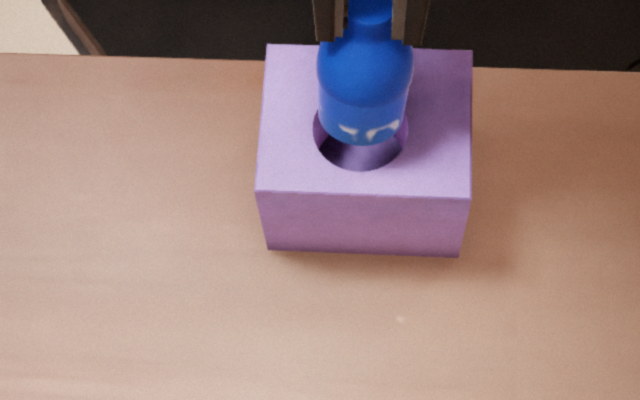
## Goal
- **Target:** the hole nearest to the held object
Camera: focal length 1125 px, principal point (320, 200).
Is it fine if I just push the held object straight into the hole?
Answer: No. Tilt the held object's top 4° left and 14° closer to the camera, pivoting on its lower end. Then push it straight in.
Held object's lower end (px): (360, 114)
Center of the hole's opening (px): (360, 127)
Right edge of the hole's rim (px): (408, 127)
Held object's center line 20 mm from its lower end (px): (365, 64)
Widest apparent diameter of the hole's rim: 96 px
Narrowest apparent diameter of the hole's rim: 86 px
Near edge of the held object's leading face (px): (361, 147)
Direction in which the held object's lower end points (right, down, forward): [-0.03, 0.60, 0.80]
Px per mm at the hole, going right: 3.5
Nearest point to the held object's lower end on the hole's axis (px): (360, 114)
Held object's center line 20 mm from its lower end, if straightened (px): (360, 80)
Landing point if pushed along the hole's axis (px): (360, 128)
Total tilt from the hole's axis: 15°
